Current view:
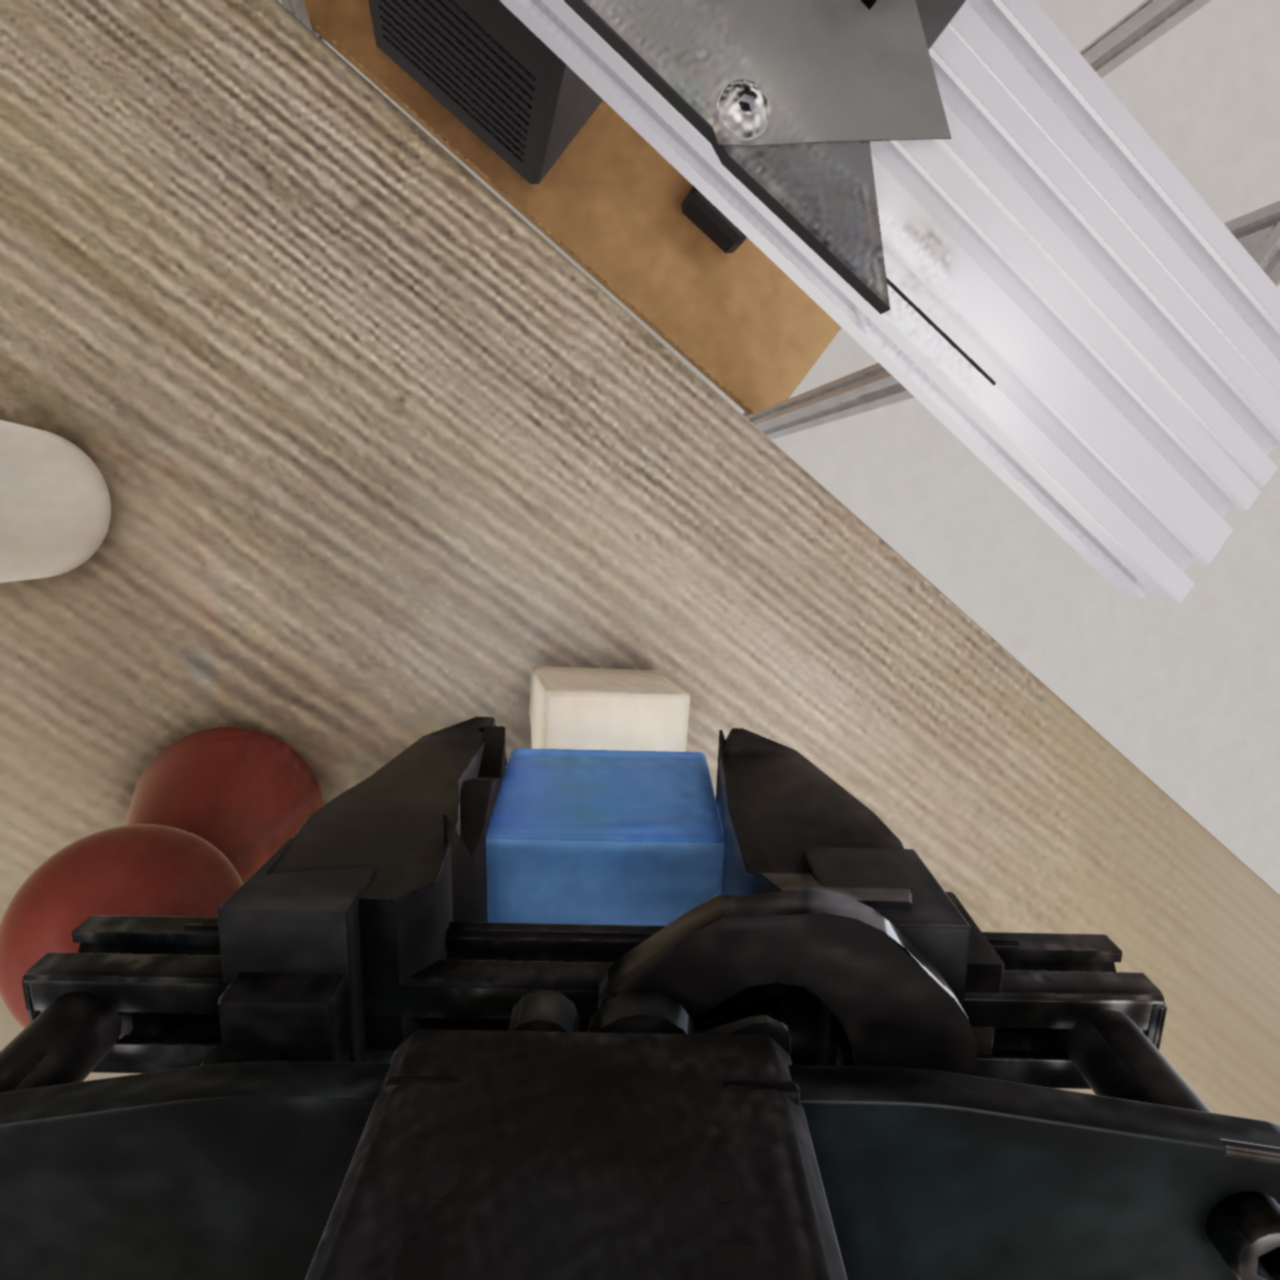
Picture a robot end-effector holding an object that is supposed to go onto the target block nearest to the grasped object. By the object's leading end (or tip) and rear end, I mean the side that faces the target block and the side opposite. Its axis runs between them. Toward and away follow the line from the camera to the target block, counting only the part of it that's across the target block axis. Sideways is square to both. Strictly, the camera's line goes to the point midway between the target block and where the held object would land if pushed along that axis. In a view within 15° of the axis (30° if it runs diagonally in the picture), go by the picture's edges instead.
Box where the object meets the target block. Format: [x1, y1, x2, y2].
[290, 540, 1030, 1280]
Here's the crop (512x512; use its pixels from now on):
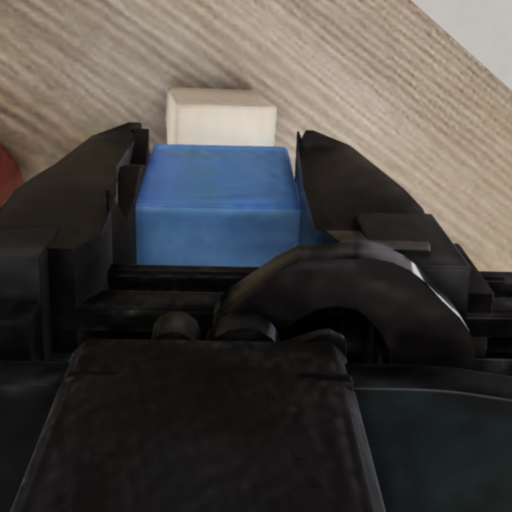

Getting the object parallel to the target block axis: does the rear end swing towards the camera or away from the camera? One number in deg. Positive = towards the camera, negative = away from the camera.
3

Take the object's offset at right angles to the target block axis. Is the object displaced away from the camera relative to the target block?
No

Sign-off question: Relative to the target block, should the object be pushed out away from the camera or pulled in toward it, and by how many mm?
Out away from the camera, 3.0 mm

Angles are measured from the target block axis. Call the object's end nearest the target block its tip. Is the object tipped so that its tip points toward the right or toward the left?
Its tip points toward the right.

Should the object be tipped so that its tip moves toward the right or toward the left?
Its tip should move toward the left.

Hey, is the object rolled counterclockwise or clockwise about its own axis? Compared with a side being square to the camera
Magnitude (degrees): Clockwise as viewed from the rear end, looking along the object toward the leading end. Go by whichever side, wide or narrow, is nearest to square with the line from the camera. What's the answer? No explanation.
2° counterclockwise

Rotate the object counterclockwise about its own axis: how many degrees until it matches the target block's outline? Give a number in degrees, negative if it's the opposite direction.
-3

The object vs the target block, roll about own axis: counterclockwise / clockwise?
counterclockwise
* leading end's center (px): (218, 263)
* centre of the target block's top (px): (221, 206)
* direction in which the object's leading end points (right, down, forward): [-0.01, -0.26, 0.97]
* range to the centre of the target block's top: 17.1 cm
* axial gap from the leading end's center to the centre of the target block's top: 35.9 mm
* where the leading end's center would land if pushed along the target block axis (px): (197, 206)
